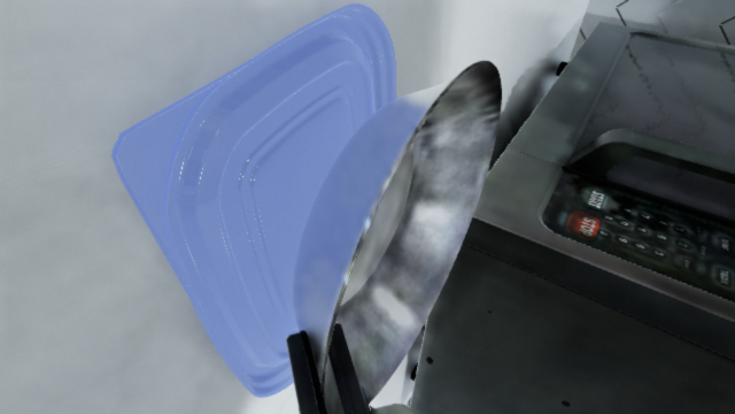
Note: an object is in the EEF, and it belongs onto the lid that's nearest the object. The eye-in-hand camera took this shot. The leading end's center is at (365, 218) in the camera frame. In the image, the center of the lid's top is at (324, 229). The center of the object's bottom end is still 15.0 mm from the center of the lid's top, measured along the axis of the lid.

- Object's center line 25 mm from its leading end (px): (422, 243)
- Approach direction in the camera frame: [-0.85, -0.36, 0.39]
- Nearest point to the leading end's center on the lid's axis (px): (354, 243)
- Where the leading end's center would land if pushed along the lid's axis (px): (335, 205)
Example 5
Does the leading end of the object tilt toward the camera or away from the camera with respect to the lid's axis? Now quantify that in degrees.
Toward, 1°
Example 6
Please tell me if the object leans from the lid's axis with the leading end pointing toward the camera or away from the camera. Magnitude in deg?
Toward, 1°
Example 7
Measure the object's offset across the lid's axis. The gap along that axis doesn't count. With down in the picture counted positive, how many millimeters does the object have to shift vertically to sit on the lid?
10.8 mm
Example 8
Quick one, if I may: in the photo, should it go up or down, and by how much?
Down, 10.8 mm
